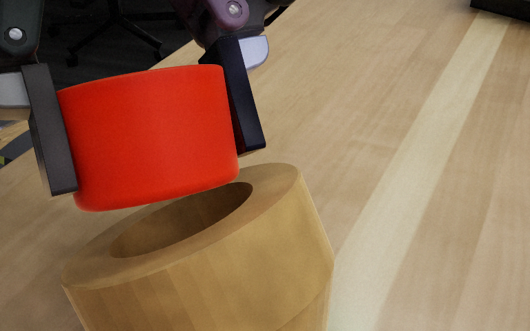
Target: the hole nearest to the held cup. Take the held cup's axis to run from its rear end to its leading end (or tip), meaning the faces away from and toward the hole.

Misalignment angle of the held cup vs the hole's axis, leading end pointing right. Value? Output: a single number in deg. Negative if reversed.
-13
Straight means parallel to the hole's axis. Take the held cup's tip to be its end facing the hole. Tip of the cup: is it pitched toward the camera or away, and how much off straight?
Toward, 7°
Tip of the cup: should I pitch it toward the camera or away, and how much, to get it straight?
Away, 7°
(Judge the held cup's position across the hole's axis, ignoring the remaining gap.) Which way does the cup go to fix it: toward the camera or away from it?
Away from the camera, 13.9 mm.
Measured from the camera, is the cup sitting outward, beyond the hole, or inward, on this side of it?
Inward
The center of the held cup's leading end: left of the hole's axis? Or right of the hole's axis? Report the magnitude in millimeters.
2.7 mm left
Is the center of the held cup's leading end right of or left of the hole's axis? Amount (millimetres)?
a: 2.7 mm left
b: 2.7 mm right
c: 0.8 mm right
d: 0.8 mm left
a
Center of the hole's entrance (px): x=180, y=217
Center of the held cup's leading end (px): x=161, y=195
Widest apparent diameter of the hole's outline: 159 px
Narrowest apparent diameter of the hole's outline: 38 px
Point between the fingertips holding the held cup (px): x=161, y=184
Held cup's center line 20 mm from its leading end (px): x=147, y=131
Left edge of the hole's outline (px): x=107, y=251
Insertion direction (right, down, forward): [0.38, 0.90, 0.22]
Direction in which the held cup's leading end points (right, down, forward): [0.19, 0.98, 0.07]
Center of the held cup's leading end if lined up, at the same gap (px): x=165, y=184
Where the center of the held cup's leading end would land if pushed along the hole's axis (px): x=177, y=230
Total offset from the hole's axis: 14.2 mm
